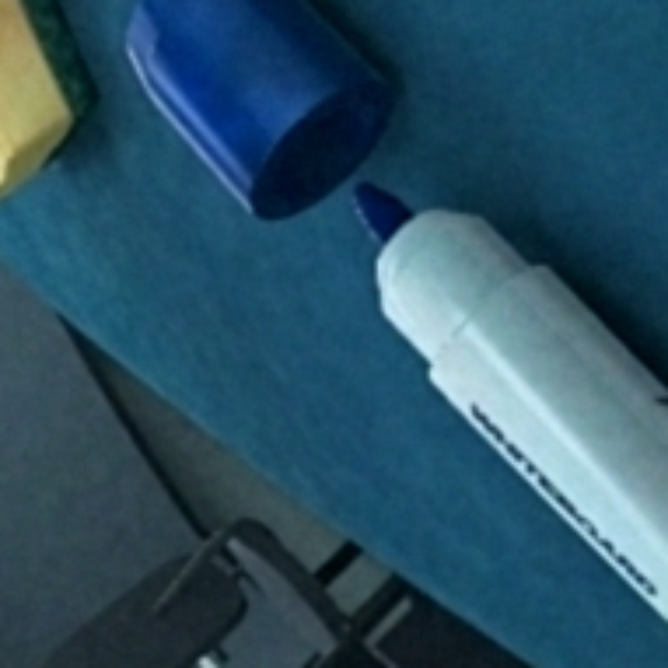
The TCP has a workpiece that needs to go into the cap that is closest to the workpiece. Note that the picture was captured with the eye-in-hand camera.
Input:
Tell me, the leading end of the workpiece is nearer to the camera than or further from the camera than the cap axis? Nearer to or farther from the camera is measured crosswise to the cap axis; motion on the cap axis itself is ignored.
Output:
nearer
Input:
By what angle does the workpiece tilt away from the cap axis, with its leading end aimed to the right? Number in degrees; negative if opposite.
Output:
0
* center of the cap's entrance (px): [324, 153]
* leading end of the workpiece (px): [359, 188]
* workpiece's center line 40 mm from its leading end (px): [627, 466]
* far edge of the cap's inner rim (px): [342, 172]
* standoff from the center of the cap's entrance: 7.1 mm
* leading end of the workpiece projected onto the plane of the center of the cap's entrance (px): [319, 146]
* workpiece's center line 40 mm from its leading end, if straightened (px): [625, 467]
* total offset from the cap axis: 2.3 mm
